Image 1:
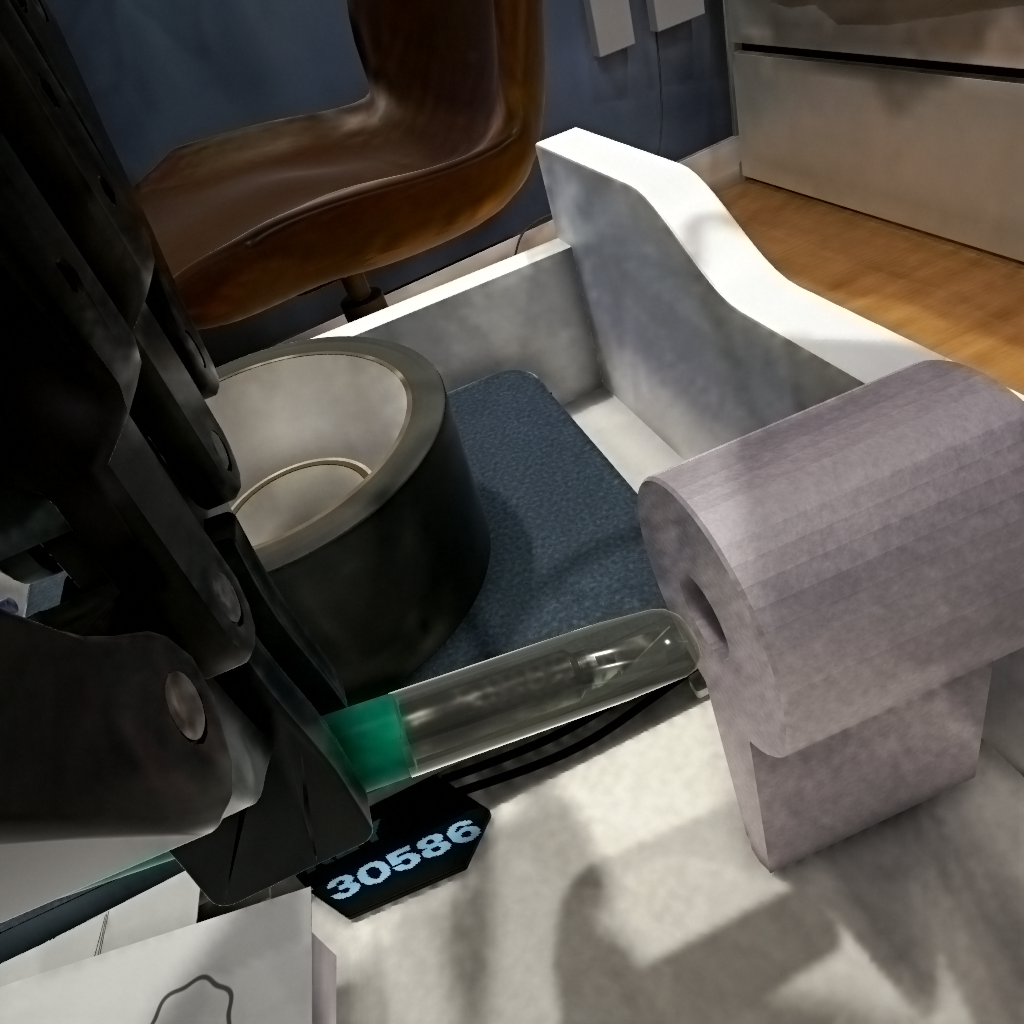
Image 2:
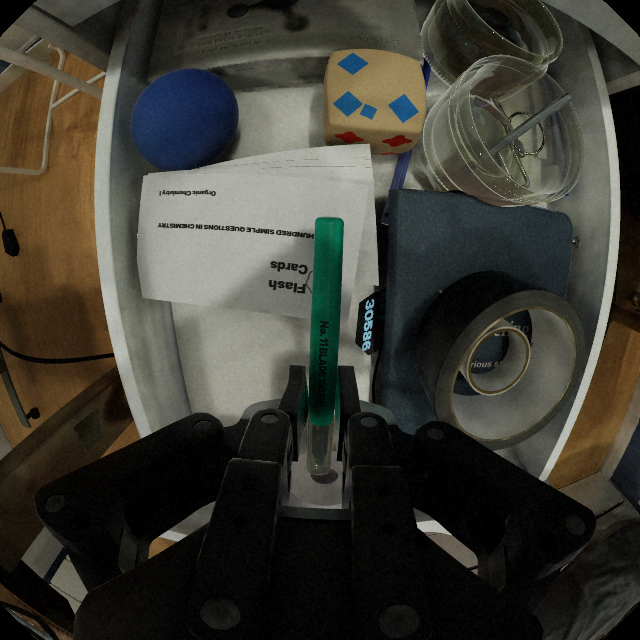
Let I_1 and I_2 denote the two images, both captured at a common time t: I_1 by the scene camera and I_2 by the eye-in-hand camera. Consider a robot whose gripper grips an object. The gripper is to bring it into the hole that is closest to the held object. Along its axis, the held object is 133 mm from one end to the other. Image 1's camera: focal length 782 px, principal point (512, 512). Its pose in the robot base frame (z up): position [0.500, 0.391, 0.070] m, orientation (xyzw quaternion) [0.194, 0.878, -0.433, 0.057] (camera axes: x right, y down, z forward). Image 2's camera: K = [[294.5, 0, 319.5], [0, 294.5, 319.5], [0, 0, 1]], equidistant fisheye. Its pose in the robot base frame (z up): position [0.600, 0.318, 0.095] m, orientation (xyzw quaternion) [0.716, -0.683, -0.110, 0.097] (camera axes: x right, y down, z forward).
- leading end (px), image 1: (690, 634)
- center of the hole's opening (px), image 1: (703, 615)
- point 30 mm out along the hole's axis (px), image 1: (527, 693)
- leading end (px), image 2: (318, 472)
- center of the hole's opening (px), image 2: (324, 475)
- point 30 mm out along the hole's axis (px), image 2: (327, 436)
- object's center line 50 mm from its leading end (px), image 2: (321, 409)
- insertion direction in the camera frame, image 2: [-0.04, 0.96, 0.29]
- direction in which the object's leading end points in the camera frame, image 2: [-0.03, 0.91, 0.42]
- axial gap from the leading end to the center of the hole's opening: 3.8 mm
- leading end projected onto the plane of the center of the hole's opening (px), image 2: (318, 477)
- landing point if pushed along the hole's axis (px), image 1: (713, 624)
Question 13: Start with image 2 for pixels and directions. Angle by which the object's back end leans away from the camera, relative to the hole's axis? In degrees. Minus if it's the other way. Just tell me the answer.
-8
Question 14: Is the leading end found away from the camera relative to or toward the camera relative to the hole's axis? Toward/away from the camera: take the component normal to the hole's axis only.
toward
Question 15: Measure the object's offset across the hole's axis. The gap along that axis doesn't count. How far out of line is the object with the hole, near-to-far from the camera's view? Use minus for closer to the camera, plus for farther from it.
-1.6 mm
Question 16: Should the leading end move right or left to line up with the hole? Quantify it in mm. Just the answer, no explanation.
right, 3.5 mm
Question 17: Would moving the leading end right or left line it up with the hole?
right
